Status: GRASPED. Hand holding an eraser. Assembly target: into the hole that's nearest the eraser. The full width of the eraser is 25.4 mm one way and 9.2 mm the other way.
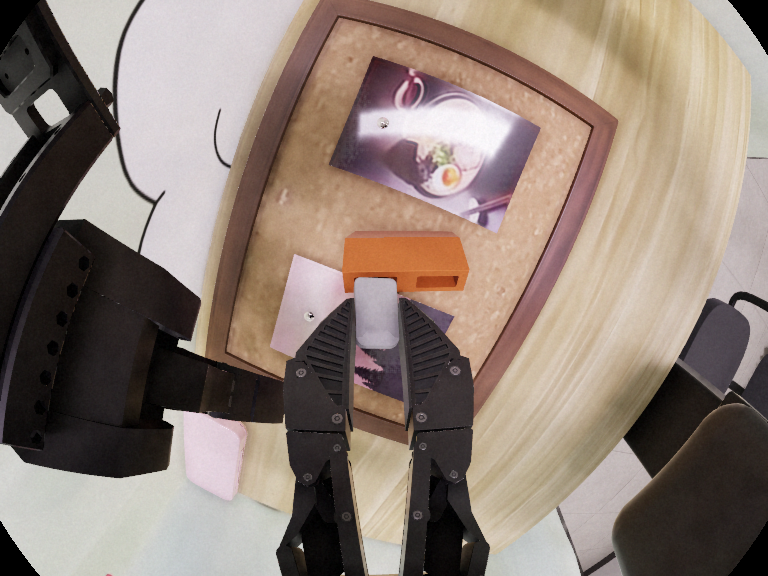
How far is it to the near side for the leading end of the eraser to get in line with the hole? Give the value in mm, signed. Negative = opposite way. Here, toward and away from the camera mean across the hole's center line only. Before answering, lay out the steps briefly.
Leading end at (374, 281), hole at (375, 282)
Gap along the axis ≈ 4.1 mm
Pushed straight in, it lands at (374, 276)
Its miss has a component of 6.5 px to the near side
Scale that way ≈ 1.07 px/mm
Offset = 6.5 / 1.07 = 6.1 mm
So: -6.1
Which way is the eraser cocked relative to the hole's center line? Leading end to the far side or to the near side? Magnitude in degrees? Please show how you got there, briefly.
Leading end at (374, 281)
30 mm back along its center line: (376, 325)
If it were straight, that would be at (375, 321)
The difference has a component of 4.1 px to the far side
At about 1.0 px/mm, that's 4.1 / 1.0 = 4.1 mm
Its rear end leans asin(4.1 / 30) = 8° that way, so its leading end points to the near side
So: Near side, 8°
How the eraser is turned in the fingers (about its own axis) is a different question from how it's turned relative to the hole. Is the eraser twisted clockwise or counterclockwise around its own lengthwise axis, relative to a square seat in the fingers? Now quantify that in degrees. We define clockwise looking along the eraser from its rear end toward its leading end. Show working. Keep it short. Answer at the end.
Across its leading end, its midline runs from (355, 280) to (393, 282)
Square in the fingers, that would run from (355, 282) to (394, 280)
So it's rolled about 8° clockwise
So: Clockwise, 8°
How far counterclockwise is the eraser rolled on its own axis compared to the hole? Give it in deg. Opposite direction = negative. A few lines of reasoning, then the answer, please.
Across its leading end, its midline runs from (355, 280) to (393, 282)
Matched to the hole, that would run from (355, 282) to (394, 280)
So it's rolled about 8° clockwise
So: -8
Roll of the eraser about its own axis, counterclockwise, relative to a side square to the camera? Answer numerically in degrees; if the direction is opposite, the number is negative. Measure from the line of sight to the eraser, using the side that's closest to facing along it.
-9
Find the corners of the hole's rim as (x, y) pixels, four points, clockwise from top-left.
(353, 277), (397, 276), (396, 288), (354, 289)
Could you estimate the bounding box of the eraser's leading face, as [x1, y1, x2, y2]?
[354, 276, 395, 286]
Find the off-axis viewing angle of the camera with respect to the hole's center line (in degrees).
48°
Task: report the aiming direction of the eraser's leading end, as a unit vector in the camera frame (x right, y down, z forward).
[-0.05, -0.84, 0.54]
